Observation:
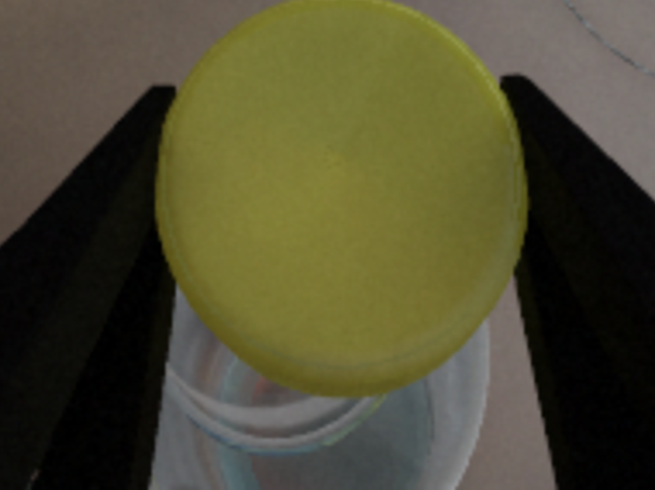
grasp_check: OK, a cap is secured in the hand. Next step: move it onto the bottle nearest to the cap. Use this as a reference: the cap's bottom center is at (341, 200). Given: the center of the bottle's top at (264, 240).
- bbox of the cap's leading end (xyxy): [177, 44, 508, 399]
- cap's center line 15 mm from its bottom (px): (339, 166)
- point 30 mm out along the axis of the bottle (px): (235, 163)
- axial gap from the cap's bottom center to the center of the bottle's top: 7.8 mm
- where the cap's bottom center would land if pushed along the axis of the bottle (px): (342, 218)
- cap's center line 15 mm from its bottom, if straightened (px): (336, 159)

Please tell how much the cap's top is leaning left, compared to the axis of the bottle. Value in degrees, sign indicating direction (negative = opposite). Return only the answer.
0

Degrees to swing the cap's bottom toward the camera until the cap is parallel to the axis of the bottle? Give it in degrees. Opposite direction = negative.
+3

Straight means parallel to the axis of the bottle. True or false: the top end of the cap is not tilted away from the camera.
True

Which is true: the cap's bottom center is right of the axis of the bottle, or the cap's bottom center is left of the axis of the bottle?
right

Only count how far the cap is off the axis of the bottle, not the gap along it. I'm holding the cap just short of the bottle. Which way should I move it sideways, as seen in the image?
Left.
